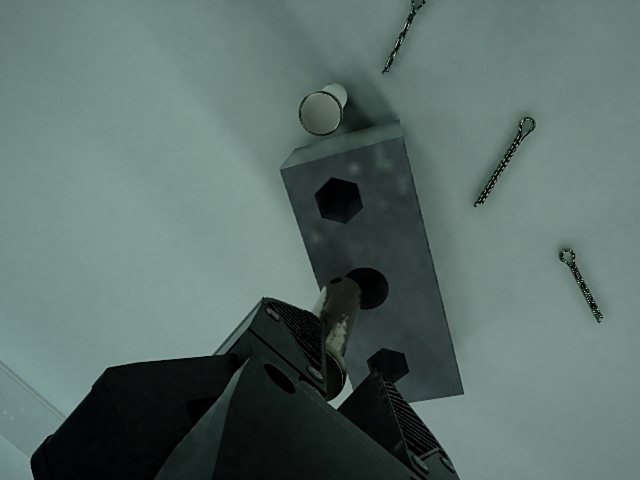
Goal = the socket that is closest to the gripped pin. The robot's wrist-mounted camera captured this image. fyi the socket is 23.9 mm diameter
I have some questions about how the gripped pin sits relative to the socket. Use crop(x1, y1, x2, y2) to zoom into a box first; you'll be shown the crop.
crop(280, 210, 420, 350)
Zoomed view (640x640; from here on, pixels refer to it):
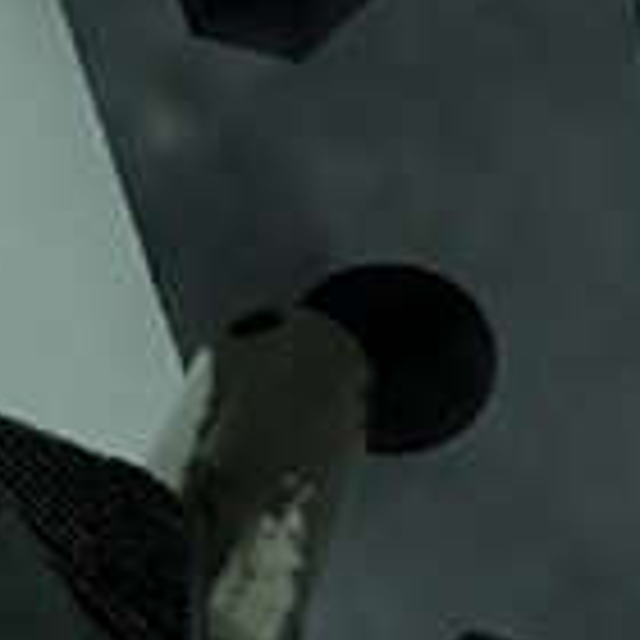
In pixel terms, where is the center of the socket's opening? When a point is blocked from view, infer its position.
[388, 360]
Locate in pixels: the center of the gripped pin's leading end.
[286, 387]
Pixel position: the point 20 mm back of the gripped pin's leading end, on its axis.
[246, 479]
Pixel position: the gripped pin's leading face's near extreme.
[295, 303]
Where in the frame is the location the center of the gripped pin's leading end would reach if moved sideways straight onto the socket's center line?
[383, 425]
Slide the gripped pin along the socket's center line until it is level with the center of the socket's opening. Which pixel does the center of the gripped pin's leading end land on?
[295, 324]
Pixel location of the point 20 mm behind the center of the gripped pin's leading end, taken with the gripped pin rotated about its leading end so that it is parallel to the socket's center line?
[270, 487]
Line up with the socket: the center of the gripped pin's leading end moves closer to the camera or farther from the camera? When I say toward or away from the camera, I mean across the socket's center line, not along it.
Farther
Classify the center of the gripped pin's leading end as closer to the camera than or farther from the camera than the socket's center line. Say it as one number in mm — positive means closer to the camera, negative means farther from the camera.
+3
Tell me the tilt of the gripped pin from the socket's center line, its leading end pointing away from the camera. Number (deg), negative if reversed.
+1
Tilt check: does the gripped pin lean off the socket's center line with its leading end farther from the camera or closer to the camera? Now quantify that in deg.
1° farther
